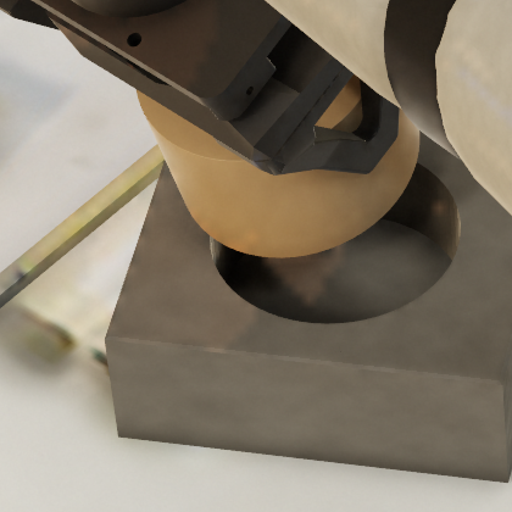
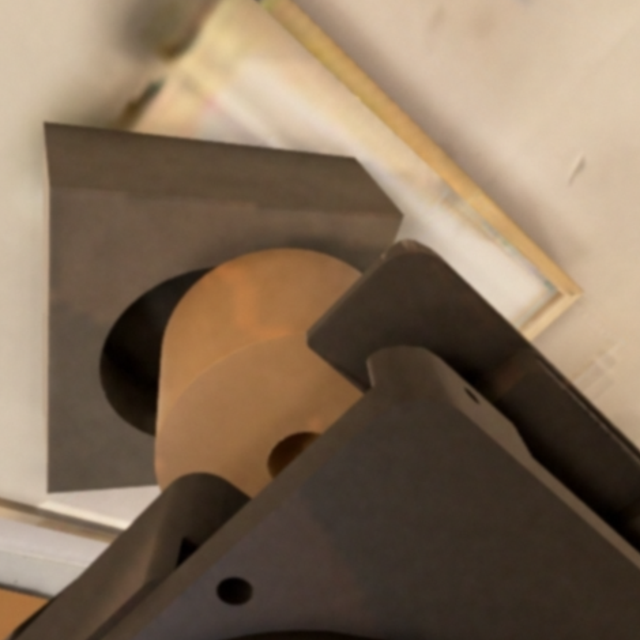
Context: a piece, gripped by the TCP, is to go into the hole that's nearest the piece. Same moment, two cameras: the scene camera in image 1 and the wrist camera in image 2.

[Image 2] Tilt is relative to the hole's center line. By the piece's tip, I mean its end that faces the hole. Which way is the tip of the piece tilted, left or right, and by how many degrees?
Right, 6.8 degrees

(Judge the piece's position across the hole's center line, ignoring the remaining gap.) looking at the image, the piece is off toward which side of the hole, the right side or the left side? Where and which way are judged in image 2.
the right side

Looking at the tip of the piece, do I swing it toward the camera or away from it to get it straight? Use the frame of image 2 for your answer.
Toward

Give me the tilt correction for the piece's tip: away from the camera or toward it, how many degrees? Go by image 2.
Toward the camera, 12.1°

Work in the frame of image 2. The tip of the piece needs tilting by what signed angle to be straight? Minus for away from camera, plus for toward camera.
+12.1°

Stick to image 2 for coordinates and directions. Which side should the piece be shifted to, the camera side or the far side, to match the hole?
The far side, 4.3 mm.

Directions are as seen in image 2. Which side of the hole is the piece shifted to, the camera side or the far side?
The camera side, 4.3 mm.

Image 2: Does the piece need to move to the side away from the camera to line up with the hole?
Yes
